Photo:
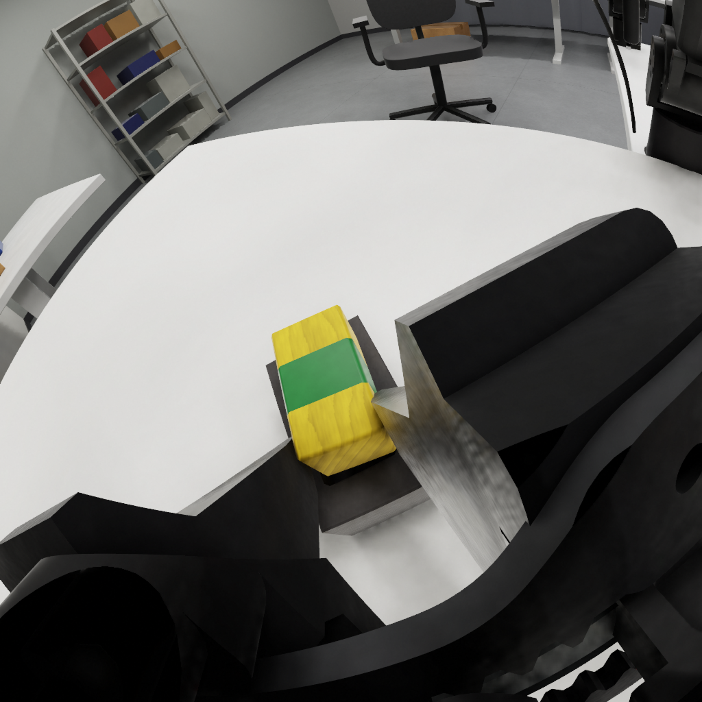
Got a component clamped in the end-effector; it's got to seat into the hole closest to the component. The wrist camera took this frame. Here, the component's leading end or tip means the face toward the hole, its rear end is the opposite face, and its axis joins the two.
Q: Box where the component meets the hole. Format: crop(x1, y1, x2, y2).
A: crop(130, 310, 420, 600)
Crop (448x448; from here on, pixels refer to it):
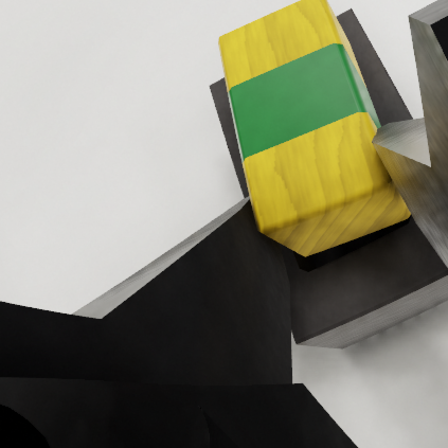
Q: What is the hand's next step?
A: Turn the component 6° anticlockwise, as seen from its rear end. Shift the component 2.6 mm to the left and 1.9 mm toward the bottom of the picture. Then guide it straight in.
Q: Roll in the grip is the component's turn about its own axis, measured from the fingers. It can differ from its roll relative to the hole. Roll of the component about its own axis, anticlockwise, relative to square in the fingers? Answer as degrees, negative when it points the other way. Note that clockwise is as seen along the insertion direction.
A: -6
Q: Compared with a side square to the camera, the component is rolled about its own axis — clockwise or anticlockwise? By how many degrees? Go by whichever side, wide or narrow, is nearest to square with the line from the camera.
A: clockwise, 20°
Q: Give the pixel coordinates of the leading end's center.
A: [327, 143]
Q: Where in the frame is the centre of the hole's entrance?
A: [317, 155]
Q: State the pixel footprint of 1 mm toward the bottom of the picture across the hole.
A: 4.2
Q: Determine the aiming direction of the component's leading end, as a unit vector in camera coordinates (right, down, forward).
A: [0.29, 0.50, 0.82]
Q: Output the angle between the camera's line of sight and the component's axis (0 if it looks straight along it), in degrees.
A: 29°
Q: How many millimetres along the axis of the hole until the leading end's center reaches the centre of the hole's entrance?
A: 1.2 mm
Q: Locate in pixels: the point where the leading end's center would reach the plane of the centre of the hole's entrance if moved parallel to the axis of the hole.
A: [328, 145]
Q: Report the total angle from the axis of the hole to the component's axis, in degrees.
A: 1°
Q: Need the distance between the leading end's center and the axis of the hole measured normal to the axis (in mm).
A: 3.2 mm
